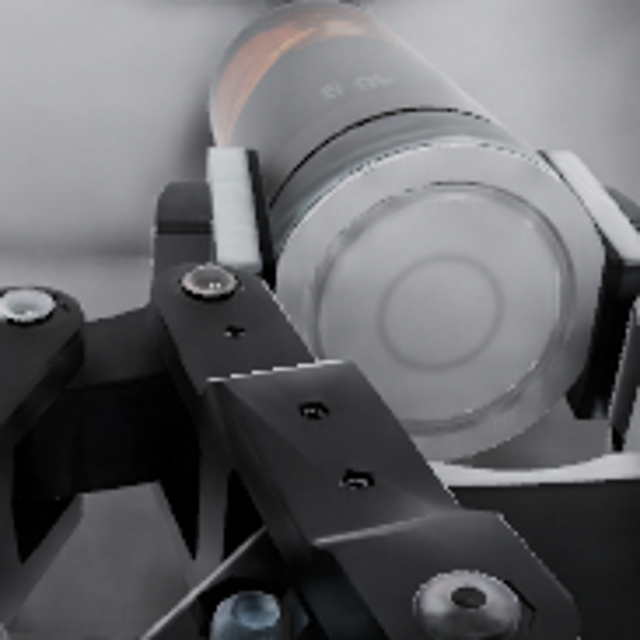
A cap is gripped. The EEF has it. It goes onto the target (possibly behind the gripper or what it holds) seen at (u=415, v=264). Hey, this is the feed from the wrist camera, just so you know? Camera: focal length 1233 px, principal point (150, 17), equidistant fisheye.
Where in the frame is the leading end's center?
(417, 268)
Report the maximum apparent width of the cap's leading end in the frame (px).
329 px
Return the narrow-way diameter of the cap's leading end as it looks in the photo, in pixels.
288 px
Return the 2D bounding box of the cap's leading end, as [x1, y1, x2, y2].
[255, 111, 573, 410]
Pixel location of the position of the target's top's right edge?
(568, 257)
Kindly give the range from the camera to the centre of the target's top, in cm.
15.5 cm
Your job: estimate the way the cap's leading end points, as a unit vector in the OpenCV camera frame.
[-0.01, -0.22, 0.98]
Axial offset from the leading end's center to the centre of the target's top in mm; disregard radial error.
2 mm
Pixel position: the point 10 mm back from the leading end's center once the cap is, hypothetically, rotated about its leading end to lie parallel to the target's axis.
(436, 299)
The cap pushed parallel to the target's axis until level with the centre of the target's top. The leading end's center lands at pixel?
(413, 262)
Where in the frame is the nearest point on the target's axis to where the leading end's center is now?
(419, 270)
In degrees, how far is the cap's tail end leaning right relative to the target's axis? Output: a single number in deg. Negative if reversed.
-1
